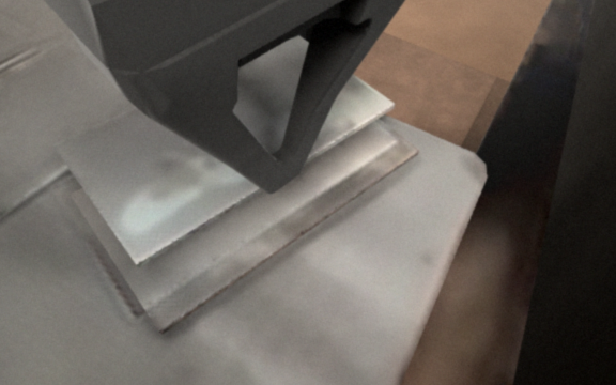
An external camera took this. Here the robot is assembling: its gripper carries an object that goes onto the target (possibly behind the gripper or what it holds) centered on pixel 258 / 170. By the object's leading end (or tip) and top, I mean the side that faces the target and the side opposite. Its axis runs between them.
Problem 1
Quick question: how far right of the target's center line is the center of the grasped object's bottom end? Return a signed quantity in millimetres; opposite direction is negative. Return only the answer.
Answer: -6.8
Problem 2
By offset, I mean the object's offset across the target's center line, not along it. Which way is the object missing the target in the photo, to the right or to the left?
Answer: It's missing it to the left.
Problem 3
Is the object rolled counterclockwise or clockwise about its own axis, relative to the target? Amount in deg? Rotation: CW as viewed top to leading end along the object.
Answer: 1° counterclockwise
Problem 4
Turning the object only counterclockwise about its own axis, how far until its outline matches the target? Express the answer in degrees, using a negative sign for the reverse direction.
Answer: -1
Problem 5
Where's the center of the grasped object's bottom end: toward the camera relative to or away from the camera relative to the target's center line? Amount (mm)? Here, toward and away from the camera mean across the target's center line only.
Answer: 18.8 mm away
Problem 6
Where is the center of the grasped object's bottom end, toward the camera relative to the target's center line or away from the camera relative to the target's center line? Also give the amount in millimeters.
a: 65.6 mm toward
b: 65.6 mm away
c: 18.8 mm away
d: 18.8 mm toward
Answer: c
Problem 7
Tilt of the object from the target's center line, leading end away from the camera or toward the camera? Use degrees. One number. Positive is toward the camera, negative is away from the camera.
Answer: 1
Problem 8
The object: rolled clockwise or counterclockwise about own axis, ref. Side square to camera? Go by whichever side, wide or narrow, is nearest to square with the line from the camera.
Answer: counterclockwise
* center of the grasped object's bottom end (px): x=237, y=127
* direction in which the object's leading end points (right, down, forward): [-0.05, 0.54, 0.84]
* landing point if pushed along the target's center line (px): x=237, y=134
